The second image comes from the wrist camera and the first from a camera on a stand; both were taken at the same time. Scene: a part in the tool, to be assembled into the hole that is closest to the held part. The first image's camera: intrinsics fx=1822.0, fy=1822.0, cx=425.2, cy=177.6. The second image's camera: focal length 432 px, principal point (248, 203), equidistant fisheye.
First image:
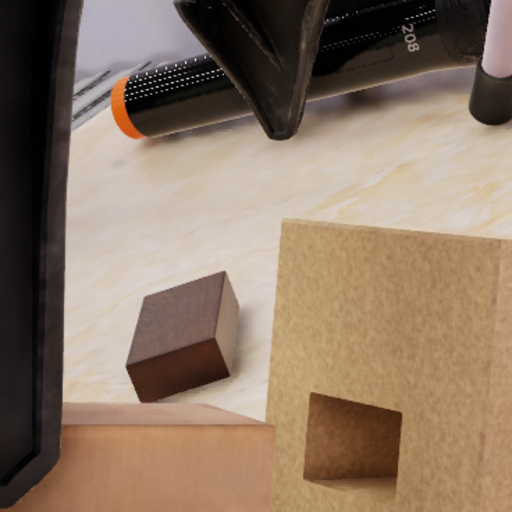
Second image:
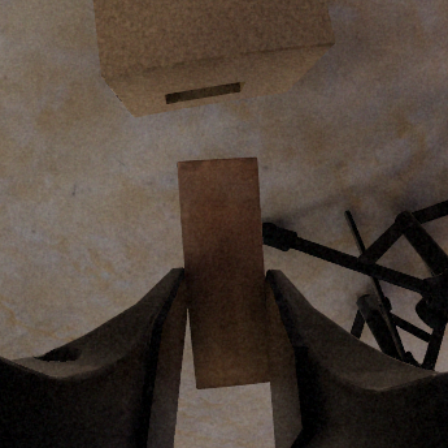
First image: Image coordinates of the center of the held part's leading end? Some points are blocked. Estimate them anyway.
(238, 459)
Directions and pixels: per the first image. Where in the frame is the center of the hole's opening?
(351, 447)
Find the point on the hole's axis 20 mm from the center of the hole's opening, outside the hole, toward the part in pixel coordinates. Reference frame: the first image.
(251, 449)
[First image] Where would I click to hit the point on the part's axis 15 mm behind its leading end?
(151, 460)
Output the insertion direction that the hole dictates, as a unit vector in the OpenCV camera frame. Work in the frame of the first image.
[0.78, 0.07, 0.63]
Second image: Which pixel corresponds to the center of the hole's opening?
(204, 92)
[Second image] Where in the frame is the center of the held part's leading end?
(216, 160)
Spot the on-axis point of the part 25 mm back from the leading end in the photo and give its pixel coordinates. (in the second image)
(221, 236)
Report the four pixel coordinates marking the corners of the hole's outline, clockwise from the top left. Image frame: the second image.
(163, 94), (246, 81), (240, 91), (166, 104)
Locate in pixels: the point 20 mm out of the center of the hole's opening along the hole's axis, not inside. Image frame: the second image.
(214, 152)
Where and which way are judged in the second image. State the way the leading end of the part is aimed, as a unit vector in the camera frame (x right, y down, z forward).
[-0.06, -1.00, -0.04]
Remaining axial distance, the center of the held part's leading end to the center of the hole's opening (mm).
22.5 mm
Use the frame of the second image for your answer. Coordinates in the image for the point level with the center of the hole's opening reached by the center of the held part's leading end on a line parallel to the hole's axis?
(204, 93)
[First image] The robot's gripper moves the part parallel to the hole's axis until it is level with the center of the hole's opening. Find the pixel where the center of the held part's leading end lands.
(350, 456)
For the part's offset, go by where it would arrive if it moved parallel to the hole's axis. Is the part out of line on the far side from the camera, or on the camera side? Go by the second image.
On the far side from the camera, 1.6 mm.
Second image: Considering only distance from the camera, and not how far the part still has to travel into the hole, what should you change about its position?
Move it closer to the camera
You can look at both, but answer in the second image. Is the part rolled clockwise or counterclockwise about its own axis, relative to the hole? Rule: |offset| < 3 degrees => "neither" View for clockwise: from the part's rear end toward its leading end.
neither
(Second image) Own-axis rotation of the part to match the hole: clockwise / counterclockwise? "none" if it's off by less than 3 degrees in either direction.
none
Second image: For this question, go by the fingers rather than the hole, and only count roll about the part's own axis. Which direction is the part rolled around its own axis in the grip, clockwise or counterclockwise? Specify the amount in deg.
Clockwise, 6 degrees
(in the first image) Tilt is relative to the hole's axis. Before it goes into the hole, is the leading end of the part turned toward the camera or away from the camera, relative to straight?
toward
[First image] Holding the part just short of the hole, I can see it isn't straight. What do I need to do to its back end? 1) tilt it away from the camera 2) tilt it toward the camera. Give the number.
2
